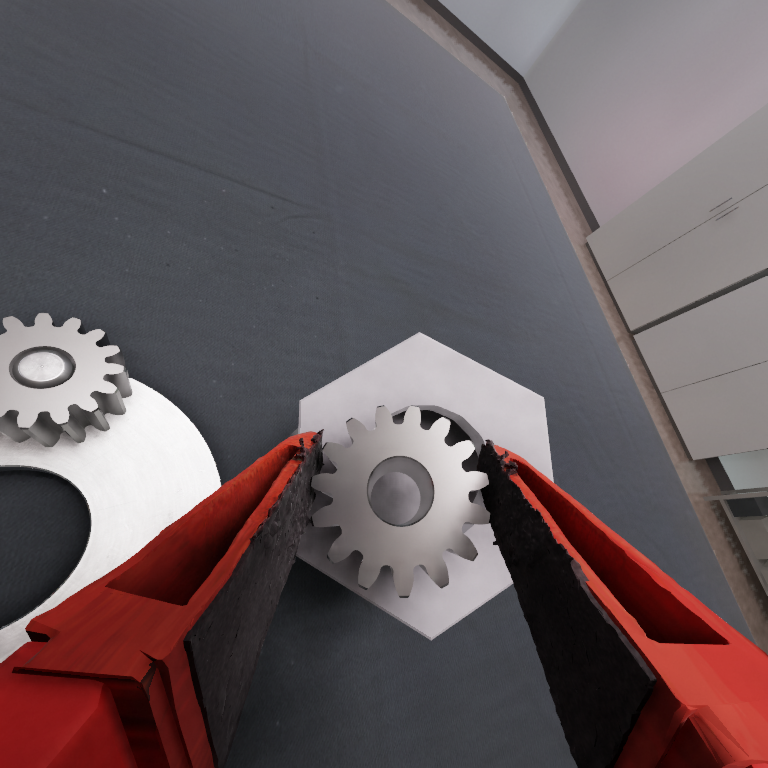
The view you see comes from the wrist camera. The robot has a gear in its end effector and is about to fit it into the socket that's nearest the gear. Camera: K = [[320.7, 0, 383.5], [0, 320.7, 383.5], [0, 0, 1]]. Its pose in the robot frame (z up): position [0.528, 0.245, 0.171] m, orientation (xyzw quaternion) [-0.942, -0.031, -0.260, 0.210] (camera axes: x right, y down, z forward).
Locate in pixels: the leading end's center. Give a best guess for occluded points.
(395, 497)
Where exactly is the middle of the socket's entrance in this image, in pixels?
(424, 472)
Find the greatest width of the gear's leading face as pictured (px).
148 px
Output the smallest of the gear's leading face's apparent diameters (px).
138 px
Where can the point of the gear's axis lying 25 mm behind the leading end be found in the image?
(400, 489)
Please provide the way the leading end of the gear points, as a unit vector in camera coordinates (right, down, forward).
[-0.01, 0.40, 0.92]
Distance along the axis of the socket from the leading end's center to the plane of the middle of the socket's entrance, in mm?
Can't tell exactly when looking along the axis: roughly 5 to 17 mm. A look from the side would settle it.
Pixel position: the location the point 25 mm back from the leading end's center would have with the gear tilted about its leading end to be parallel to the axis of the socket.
(399, 513)
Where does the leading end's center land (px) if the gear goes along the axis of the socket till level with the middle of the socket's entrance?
(394, 494)
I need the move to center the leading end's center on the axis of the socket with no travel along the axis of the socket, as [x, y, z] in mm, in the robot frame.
[8.2, 6.3, 6.5]
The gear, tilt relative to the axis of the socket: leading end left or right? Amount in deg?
Left, 1°
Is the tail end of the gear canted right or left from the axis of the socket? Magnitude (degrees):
Right, 1°
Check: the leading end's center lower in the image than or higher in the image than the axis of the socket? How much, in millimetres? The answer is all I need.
Lower, 7.0 mm
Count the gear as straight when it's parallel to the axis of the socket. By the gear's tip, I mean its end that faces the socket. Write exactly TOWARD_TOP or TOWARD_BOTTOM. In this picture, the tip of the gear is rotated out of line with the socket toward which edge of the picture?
TOWARD_BOTTOM
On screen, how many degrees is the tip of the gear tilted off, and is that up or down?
12°, down
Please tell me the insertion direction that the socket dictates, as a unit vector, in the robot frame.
[0.50, 0.22, -0.84]
